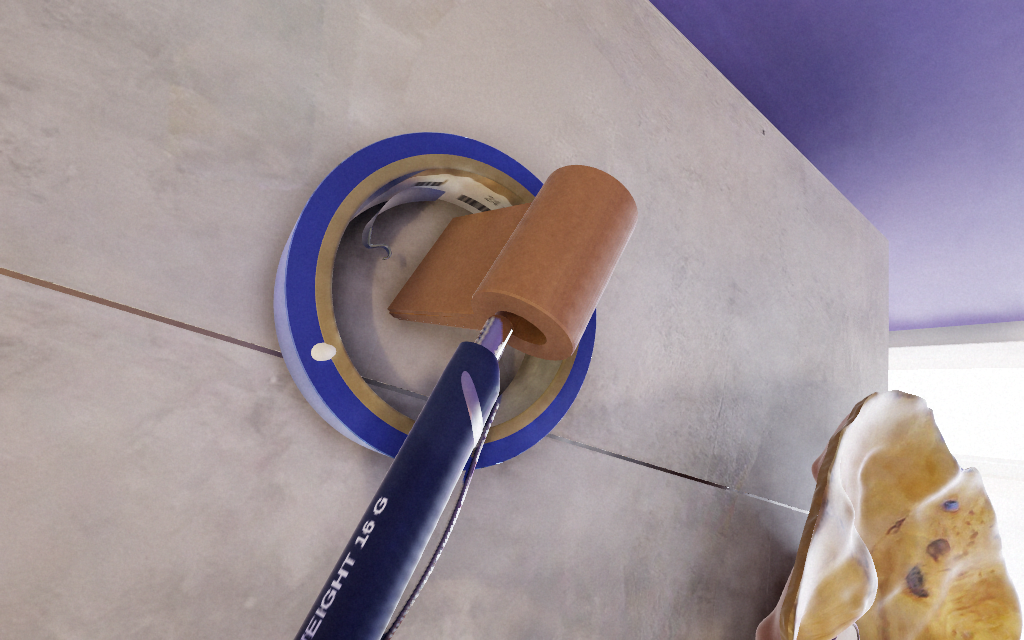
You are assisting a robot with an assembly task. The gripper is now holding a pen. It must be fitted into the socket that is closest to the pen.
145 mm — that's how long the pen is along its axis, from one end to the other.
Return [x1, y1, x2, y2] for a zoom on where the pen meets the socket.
[370, 270, 600, 500]
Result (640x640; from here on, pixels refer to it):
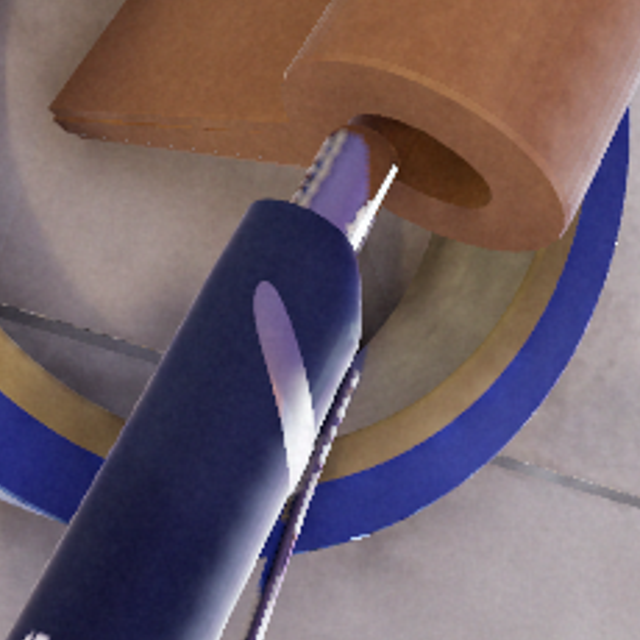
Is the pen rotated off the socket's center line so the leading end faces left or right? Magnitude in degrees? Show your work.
Leading end at (369, 141)
30 mm back along its center line: (190, 483)
If it were straight, that would be at (168, 483)
The difference has a component of 19.3 px right
At about 14.68 px/mm, that's 19.3 / 14.68 = 1.3 mm
Its back end leans asin(1.3 / 30) = 2° that way, so its leading end points left
So: left, 2 degrees
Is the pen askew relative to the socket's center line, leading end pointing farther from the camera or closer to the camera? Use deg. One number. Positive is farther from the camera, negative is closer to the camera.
7
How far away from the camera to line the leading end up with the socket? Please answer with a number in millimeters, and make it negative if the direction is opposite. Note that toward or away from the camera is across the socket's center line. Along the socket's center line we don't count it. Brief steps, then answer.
Leading end at (369, 141), socket at (419, 162)
Gap along the axis ≈ 2.0 mm
Pushed straight in, it lands at (380, 121)
Its miss has a component of 16.1 px closer to the camera
Scale that way ≈ 5.05 px/mm
Offset = 16.1 / 5.05 = 3.2 mm
So: 3.2
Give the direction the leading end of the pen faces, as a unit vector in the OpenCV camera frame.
[0.39, -0.76, 0.52]
